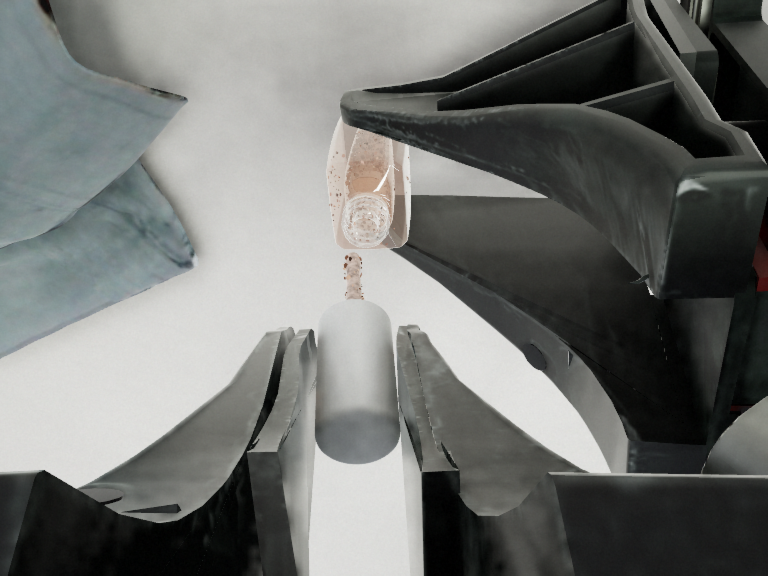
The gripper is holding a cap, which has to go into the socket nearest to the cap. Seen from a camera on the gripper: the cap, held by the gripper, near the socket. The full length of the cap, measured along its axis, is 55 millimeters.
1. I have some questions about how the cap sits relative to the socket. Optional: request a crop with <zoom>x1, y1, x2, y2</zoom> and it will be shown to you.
<zoom>250, 180, 440, 370</zoom>
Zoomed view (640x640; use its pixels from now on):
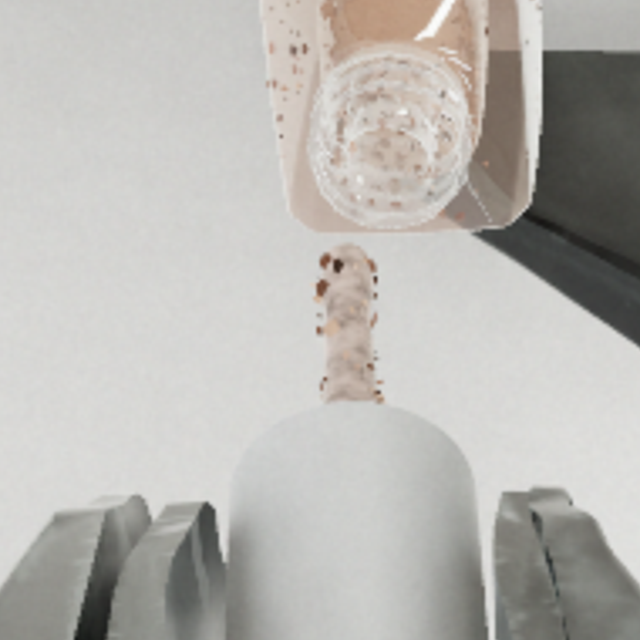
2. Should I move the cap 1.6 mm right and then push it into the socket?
No. Tilt the cap's tail end 7.1 deg left, pivoting on its leading end. Then make that move, and slide it straight in.
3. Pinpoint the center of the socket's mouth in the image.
(385, 168)
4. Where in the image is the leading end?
(345, 262)
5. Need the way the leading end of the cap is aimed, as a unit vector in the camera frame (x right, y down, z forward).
[-0.05, -0.60, 0.80]
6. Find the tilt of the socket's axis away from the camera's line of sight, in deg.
30.2 deg
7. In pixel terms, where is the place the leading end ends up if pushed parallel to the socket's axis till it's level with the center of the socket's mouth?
(364, 161)
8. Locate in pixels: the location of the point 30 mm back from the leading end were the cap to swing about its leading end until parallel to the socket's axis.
(291, 536)
